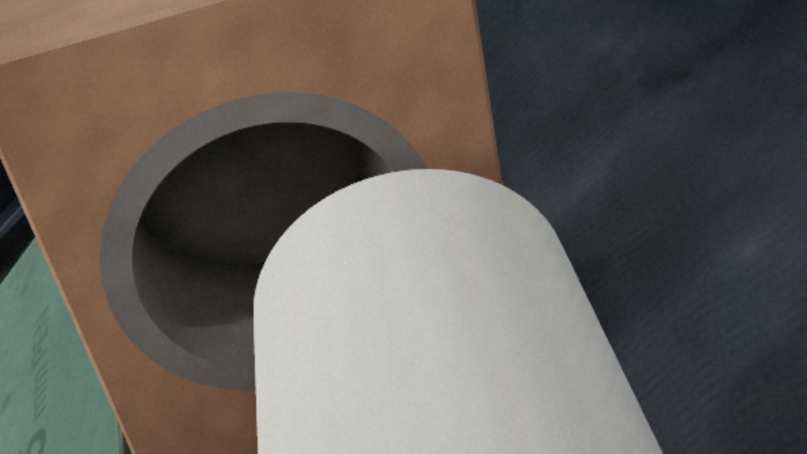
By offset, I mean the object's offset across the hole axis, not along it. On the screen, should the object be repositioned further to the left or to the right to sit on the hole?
It should be repositioned further to the left.

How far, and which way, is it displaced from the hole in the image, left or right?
15 mm right

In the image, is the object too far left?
No

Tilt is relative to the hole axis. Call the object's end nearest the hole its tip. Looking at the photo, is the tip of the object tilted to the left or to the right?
To the right.
